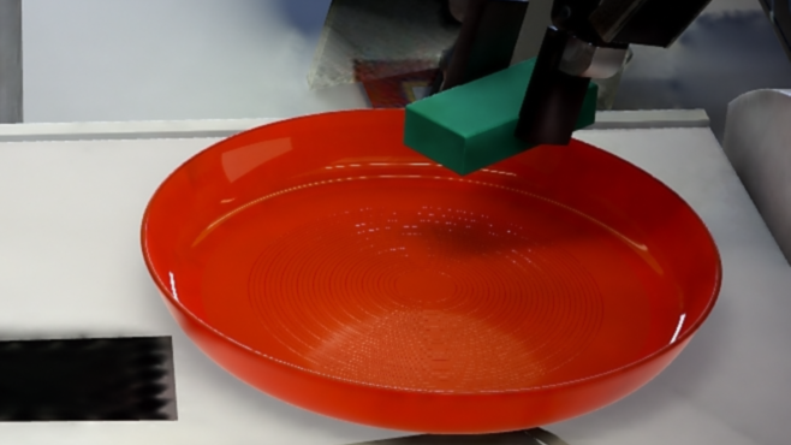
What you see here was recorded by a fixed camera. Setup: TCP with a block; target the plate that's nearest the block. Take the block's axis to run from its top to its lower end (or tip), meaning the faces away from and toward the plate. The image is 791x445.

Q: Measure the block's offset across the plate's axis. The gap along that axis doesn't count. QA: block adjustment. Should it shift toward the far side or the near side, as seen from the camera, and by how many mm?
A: Near side, 35.8 mm
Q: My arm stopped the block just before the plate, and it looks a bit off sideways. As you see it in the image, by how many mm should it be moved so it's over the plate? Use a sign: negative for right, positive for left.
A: +19.2 mm
